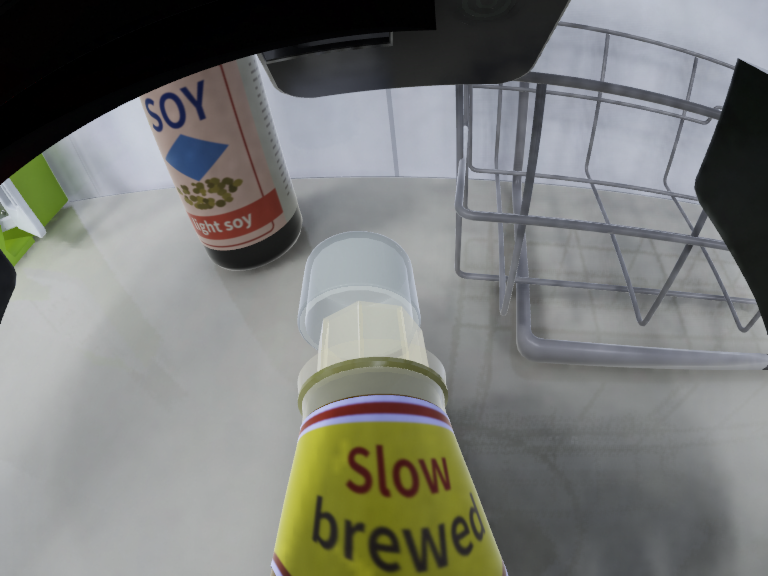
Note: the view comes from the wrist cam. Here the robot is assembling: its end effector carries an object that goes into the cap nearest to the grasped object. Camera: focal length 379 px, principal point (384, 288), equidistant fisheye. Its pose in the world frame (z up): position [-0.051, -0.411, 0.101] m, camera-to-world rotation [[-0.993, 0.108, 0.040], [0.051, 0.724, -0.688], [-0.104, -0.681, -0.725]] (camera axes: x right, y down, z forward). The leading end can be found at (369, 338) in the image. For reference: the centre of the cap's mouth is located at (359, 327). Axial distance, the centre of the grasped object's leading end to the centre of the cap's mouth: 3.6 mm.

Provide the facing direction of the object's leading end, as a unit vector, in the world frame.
[0.03, -0.99, -0.10]

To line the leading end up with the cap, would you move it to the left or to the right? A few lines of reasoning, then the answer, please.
Leading end at (369, 338), cap at (359, 327)
Gap along the axis ≈ 3.6 mm
Pushed straight in, it lands at (369, 327)
Its miss has a component of 10.0 px to the right
Scale that way ≈ 3.89 px/mm
Offset = 10.0 / 3.89 = 2.6 mm
Answer: left

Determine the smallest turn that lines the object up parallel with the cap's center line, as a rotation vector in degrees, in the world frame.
[-5, 0, -2]

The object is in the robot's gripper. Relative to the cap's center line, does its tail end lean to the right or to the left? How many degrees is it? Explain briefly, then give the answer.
Leading end at (369, 338)
50 mm back along its center line: (383, 542)
If it were straight, that would be at (378, 546)
The difference has a component of 5.1 px to the right
At about 5.45 px/mm, that's 5.1 / 5.45 = 0.9 mm
Its tail end leans asin(0.9 / 50) = 1° that way, so its leading end points to the left
Answer: right, 1°

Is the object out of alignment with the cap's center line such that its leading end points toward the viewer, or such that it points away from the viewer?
away

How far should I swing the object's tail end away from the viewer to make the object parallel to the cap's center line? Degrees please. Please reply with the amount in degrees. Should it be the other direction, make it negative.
6

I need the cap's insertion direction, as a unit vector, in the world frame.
[0.00, -1.00, 0.00]

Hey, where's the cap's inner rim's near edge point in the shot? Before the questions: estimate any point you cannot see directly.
(357, 289)

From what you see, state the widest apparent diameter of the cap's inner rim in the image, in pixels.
108 px

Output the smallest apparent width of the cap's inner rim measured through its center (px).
66 px

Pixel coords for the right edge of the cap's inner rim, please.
(413, 325)

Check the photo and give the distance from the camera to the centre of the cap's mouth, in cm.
9.8 cm

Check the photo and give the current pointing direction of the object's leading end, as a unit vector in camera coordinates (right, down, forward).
[-0.07, -0.65, 0.75]

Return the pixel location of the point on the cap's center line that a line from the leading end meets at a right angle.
(359, 338)
